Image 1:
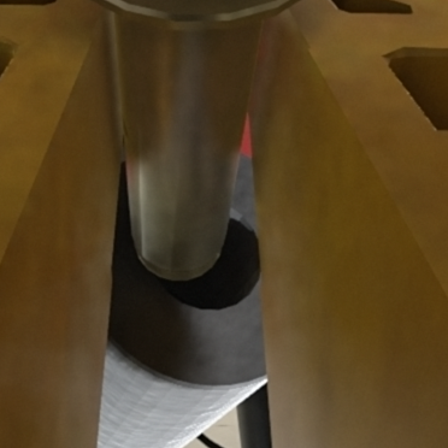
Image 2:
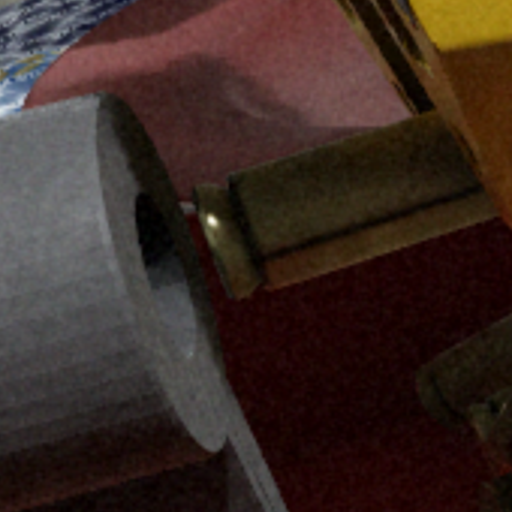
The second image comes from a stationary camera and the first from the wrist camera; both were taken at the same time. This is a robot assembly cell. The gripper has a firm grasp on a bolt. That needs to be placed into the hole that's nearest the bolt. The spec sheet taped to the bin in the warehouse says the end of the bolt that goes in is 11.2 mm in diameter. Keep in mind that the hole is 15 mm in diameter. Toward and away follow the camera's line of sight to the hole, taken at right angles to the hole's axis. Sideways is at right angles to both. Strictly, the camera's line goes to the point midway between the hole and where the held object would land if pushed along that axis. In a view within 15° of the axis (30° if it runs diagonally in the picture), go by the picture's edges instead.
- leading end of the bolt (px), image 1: [178, 239]
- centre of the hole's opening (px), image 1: [205, 251]
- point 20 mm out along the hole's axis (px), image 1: [252, 178]
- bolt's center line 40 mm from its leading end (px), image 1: [188, 29]
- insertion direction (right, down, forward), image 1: [-0.21, 0.57, 0.79]
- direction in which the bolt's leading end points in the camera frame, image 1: [-0.02, 0.58, 0.81]
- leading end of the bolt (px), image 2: [209, 245]
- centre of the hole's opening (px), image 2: [166, 273]
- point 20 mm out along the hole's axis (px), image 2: [390, 214]
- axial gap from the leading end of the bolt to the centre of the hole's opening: 3.4 mm
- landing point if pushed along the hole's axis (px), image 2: [171, 255]
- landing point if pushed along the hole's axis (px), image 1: [172, 250]

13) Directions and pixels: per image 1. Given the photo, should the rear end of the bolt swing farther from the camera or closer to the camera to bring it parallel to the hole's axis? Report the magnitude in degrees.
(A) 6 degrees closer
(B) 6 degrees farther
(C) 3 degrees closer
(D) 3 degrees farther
B

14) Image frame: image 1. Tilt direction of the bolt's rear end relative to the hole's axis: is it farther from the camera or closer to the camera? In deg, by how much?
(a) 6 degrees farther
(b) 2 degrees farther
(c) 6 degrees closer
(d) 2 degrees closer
c

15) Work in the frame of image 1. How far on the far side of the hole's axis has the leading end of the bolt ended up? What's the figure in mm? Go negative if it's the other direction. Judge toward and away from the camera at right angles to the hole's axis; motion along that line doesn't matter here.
-2.3

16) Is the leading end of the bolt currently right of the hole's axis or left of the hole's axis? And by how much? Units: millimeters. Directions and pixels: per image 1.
left, 3.7 mm

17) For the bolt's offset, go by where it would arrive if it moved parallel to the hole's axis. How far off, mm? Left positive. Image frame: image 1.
3.7 mm

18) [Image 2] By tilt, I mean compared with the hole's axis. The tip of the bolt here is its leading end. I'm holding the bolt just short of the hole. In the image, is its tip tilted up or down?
Down

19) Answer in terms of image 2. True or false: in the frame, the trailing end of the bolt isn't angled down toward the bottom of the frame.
True

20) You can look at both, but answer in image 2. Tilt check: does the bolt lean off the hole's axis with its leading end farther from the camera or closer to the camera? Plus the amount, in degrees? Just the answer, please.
closer, 11 degrees
